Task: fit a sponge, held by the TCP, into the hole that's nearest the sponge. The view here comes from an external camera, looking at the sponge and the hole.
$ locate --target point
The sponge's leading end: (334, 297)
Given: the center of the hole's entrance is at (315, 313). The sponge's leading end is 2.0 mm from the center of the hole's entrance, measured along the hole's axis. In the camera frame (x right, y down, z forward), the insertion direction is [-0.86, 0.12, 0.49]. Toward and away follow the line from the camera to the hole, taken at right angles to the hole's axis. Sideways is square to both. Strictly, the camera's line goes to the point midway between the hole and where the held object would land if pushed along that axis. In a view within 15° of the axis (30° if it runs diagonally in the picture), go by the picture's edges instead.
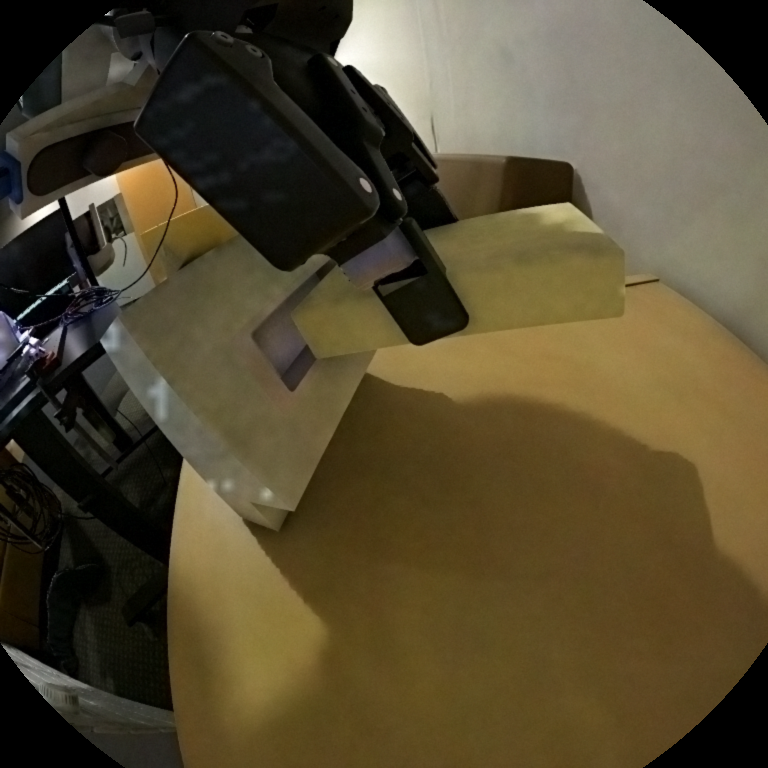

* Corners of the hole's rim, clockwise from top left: (249, 334), (335, 255), (359, 301), (292, 394)
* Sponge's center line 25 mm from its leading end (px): (382, 284)
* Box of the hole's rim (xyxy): [249, 255, 359, 394]
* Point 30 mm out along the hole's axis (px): (374, 295)
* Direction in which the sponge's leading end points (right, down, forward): [-0.89, 0.09, 0.44]
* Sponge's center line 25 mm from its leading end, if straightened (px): (380, 282)
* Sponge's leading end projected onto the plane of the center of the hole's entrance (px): (330, 298)
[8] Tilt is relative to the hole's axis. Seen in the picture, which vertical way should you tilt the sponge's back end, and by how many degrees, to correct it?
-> Up, 3°
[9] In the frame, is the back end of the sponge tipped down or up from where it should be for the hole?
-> down
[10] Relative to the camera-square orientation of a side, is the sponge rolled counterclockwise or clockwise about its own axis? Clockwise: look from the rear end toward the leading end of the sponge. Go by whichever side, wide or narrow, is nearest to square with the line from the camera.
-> Counterclockwise
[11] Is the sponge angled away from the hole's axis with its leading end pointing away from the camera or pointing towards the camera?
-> Towards
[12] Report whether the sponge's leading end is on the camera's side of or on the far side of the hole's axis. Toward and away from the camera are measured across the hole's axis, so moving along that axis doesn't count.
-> Far side
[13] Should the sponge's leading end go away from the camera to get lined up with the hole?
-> No
